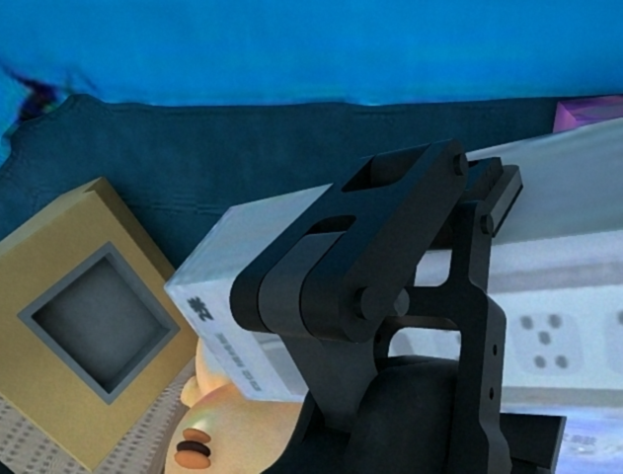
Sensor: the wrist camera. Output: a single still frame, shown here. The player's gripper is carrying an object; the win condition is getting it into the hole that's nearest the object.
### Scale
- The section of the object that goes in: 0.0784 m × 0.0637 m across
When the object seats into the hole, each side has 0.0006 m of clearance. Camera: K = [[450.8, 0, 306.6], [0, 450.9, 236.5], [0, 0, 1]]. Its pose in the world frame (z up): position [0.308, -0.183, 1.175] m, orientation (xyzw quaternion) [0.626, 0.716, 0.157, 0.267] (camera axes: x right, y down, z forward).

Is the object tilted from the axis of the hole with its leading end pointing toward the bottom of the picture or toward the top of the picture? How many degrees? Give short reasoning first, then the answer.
Leading end at [236, 301]
50 mm back along its center line: [320, 294]
If it were straight, that would be at [306, 310]
The difference has a component of 19.3 px toward the top of the picture
At about 2.21 px/mm, that's 19.3 / 2.21 = 8.7 mm
Its tail end leans asin(8.7 / 50) = 10° that way, so its leading end points toward the bottom of the picture
=> down, 10°
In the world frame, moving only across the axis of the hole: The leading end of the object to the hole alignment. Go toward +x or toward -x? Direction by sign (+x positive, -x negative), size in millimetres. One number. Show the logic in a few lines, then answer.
Move toward the bottom of the picture ≈ 26.2 mm, along [0.66, 0.01, 0.75]
Move away from the viewer ≈ -1.1 mm, along [0.58, 0.63, -0.52]
x: 26.2 × 0.66 + -1.1 × 0.58 = 16.7 mm
=> 16.7
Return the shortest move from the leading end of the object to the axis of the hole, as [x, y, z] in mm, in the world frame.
[16.7, -0.5, 20.1]
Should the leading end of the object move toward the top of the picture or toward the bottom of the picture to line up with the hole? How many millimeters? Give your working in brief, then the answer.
Leading end at [236, 301], hole at [109, 322]
Gap along the axis ≈ 138.6 mm
Pushed straight in, it lands at [120, 287]
Its miss has a component of 37.1 px toward the top of the picture
Scale that way ≈ 1.42 px/mm
Offset = 37.1 / 1.42 = 26.1 mm
=> down, 26.1 mm
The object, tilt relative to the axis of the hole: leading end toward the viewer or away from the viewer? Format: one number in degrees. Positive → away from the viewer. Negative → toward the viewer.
-11
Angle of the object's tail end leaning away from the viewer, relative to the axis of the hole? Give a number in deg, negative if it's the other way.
11
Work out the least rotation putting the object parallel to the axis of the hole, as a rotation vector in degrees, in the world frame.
[13, 6, 3]
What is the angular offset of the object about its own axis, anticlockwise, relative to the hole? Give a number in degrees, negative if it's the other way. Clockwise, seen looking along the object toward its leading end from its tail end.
0
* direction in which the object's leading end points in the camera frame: [-0.85, 0.14, 0.51]
